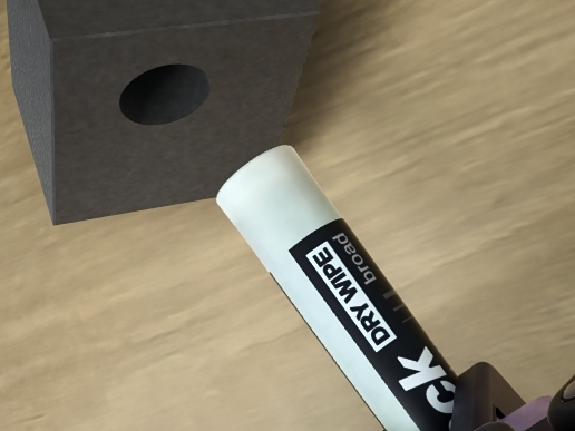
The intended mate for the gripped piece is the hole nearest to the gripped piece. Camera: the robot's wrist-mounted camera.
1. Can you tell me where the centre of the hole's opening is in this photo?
(165, 95)

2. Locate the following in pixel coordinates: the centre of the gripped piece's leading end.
(253, 173)

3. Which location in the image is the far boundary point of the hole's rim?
(176, 120)

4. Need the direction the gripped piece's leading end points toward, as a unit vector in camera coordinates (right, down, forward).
[-0.59, -0.80, 0.10]

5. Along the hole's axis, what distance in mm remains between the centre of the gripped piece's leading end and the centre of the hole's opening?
27 mm

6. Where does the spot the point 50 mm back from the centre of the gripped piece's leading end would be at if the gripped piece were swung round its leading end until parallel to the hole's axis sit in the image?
(342, 403)

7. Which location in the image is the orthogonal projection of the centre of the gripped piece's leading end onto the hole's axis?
(203, 201)

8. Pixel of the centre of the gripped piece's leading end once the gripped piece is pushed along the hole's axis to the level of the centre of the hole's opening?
(212, 67)

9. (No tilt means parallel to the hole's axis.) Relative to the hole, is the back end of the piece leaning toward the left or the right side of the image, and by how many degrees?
Toward the right side, 15 degrees

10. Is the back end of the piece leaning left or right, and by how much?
Right, 15°

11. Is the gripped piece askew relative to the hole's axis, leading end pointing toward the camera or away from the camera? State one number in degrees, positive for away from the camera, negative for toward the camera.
-13

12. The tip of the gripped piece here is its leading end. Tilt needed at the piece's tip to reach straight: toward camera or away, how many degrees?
Away, 13°

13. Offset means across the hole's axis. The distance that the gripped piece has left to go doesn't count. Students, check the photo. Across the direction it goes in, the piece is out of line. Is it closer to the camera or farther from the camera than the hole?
Closer
